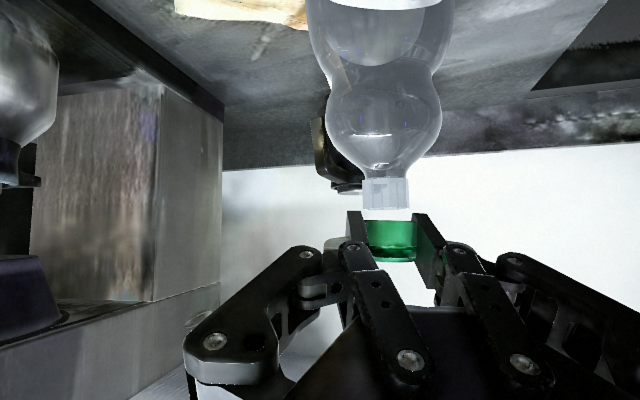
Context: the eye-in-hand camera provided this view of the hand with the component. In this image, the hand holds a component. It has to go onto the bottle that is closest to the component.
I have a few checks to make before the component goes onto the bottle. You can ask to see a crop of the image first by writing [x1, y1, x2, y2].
[330, 160, 430, 260]
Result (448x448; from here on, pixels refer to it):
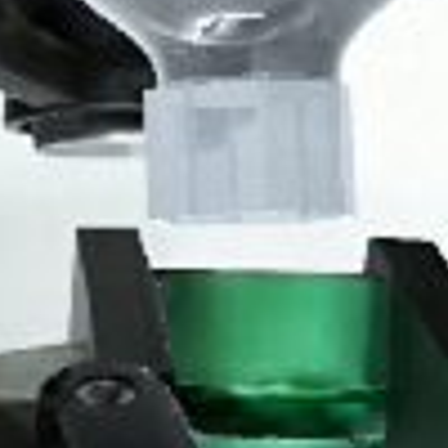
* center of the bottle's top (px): (251, 220)
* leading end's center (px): (253, 271)
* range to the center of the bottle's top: 17.9 cm
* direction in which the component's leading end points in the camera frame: [0.02, -1.00, 0.08]
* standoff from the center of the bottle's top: 6.5 mm
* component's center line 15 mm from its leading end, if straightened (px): (258, 402)
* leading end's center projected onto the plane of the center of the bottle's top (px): (252, 215)
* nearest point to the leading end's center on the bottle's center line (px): (253, 273)
